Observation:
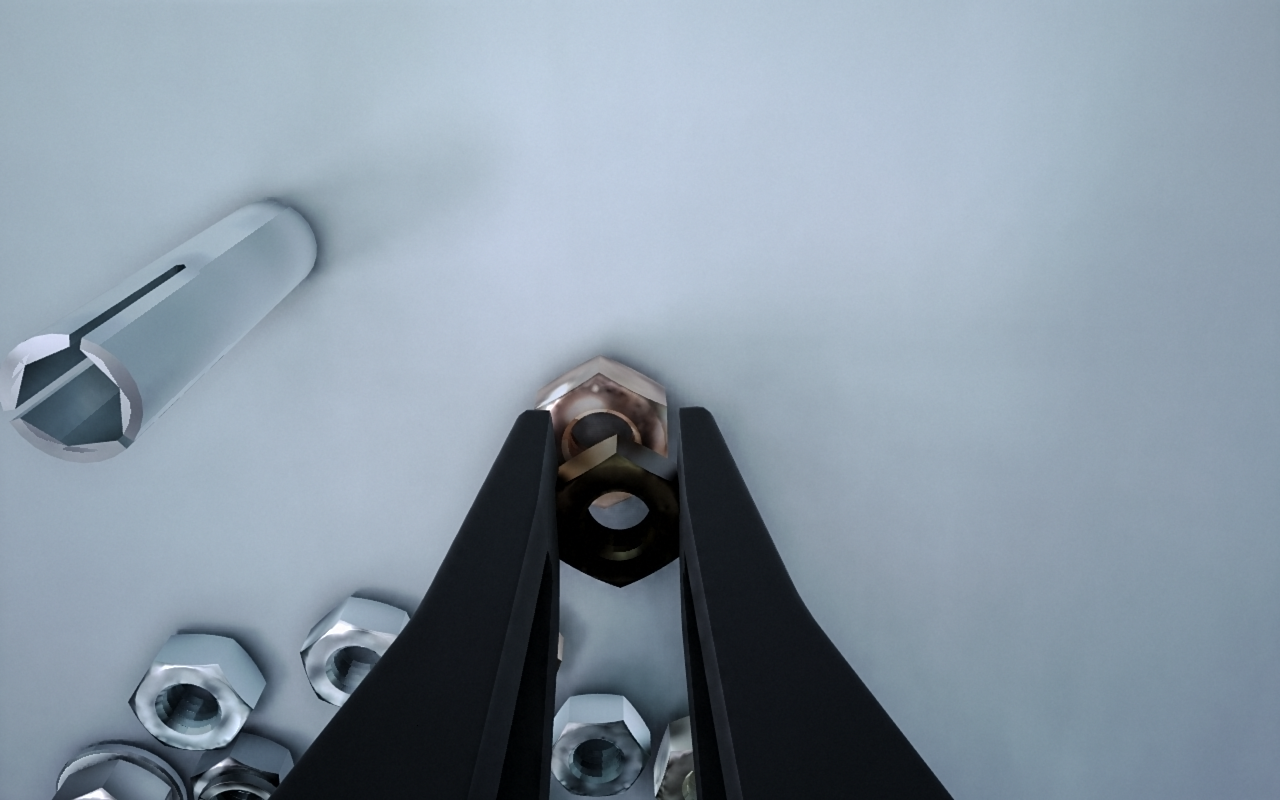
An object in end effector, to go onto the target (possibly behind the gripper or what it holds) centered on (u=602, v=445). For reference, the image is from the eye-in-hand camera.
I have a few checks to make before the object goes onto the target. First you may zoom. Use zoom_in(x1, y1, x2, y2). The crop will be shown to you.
zoom_in(500, 340, 830, 670)
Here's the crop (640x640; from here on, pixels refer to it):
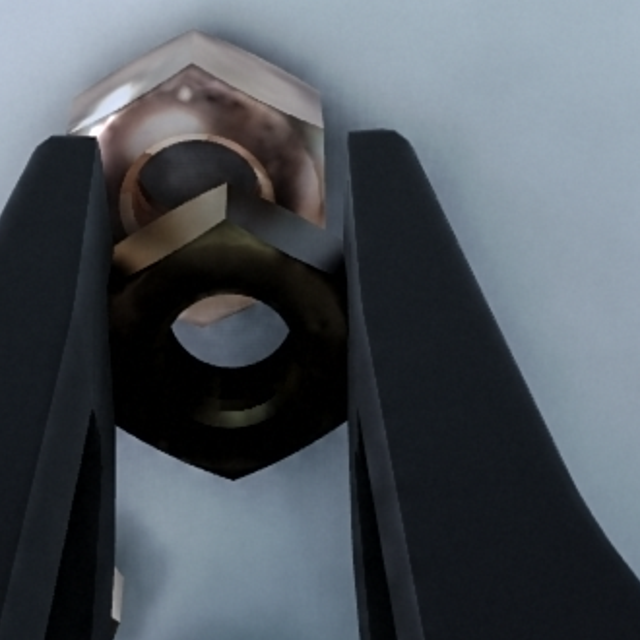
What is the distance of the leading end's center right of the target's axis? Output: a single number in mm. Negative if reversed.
+2.1
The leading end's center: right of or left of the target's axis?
Right
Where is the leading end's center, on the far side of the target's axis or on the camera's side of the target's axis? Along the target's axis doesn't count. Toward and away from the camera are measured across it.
Far side
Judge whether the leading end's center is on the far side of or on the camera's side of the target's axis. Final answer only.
Far side
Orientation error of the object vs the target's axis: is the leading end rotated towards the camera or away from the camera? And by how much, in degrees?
Away, 4°
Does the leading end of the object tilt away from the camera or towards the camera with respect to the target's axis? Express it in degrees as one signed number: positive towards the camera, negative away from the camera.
-4
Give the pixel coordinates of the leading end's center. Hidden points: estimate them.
[231, 306]
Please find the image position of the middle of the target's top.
[197, 205]
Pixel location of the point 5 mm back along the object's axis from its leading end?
[229, 342]
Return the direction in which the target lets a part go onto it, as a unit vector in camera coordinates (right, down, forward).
[-0.02, -0.39, 0.92]
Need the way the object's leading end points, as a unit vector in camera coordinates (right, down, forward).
[-0.01, -0.33, 0.94]
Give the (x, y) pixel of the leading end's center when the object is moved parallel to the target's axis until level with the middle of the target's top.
[231, 286]
